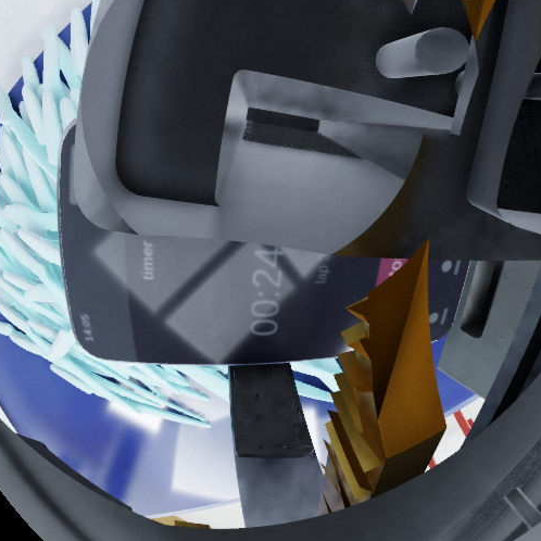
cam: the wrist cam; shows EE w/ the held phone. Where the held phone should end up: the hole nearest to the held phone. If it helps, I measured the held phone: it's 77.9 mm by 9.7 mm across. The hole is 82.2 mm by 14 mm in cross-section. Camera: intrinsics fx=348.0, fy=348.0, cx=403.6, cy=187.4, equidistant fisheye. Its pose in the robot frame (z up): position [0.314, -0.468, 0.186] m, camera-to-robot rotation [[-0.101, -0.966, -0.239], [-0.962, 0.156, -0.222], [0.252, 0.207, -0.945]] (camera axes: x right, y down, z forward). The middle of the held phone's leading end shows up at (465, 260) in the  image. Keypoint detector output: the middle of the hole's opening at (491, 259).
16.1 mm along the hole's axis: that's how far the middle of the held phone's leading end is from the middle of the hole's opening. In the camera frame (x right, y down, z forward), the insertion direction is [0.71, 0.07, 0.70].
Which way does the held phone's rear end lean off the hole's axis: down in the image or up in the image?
Up
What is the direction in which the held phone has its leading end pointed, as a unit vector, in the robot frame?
[-0.31, -0.90, -0.29]
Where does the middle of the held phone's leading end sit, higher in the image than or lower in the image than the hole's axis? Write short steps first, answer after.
Leading end at (465, 260), hole at (491, 259)
Gap along the axis ≈ 16.1 mm
Pushed straight in, it lands at (484, 257)
Its miss has a component of 2.9 px up in the image
Scale that way ≈ 2.11 px/mm
Offset = 2.9 / 2.11 = 1.4 mm
=> Higher
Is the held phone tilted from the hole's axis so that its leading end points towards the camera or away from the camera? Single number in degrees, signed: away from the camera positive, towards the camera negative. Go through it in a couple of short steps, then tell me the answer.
If it were straight, the held phone would be seen about 36° from end-on
It's seen about 46° from end-on
Its rear end leans 46 - 36 = 10° away from the camera, so its leading end points towards the camera
=> -10
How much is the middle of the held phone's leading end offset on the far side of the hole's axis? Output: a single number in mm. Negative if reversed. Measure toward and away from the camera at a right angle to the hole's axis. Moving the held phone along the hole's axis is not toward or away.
3.3
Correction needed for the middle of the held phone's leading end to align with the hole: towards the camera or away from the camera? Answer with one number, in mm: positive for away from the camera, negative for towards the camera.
-3.3
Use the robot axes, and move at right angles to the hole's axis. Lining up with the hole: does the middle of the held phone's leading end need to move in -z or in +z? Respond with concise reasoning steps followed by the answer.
Move down in the image ≈ 1.4 mm, along [-0.89, 0.07, 0.46]
Move away from the camera ≈ -3.3 mm, along [-0.35, 0.55, -0.76]
z: 1.4 × 0.46 + -3.3 × -0.76 = 3.2 mm
=> +z
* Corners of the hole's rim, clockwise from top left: (499, 170), (525, 176), (480, 340), (458, 328)
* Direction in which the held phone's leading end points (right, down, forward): [0.83, 0.10, 0.55]
